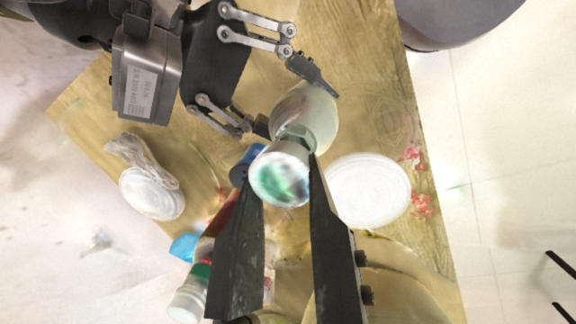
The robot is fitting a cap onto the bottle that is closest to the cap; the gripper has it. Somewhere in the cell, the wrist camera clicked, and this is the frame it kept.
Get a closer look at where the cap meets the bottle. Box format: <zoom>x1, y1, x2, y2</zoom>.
<zoom>250, 110, 350, 210</zoom>
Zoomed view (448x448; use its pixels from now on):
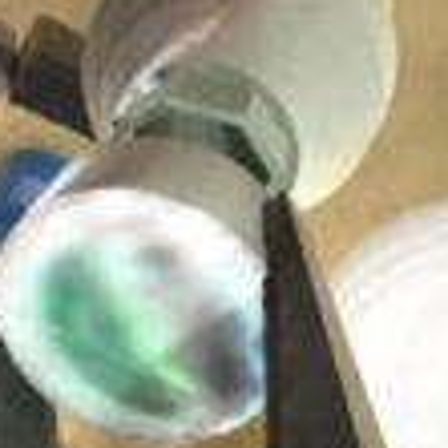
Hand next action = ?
Tilt the cap's tail end 2° to the right, pivoting on its leading end. Then slide it straight on.
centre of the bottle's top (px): x=189, y=188
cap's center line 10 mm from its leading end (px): x=144, y=308
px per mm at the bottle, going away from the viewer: 6.7
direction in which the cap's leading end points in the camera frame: [0.21, -0.48, 0.85]
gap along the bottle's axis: 19.4 mm
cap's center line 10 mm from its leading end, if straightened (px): x=148, y=307
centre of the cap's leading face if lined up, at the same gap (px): x=163, y=261
